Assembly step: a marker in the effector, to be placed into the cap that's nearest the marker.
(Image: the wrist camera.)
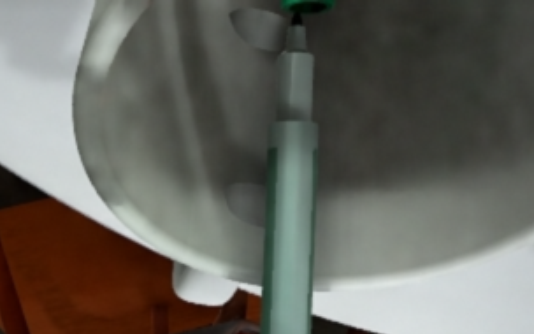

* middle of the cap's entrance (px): (307, 7)
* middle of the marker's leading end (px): (297, 11)
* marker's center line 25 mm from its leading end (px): (292, 143)
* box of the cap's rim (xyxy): [288, 1, 326, 13]
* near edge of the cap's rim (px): (307, 1)
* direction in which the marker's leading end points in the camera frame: [0.02, -0.99, -0.10]
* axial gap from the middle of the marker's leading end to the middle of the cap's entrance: 0.8 mm
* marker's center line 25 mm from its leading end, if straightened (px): (293, 143)
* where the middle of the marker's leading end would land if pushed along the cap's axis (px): (297, 7)
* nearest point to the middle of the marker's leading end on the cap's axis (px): (307, 11)
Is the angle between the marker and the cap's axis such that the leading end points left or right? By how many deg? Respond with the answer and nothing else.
0.6 deg right
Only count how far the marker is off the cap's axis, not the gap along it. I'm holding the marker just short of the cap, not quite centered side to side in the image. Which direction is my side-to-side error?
Leftward.
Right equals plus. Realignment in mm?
2.0 mm
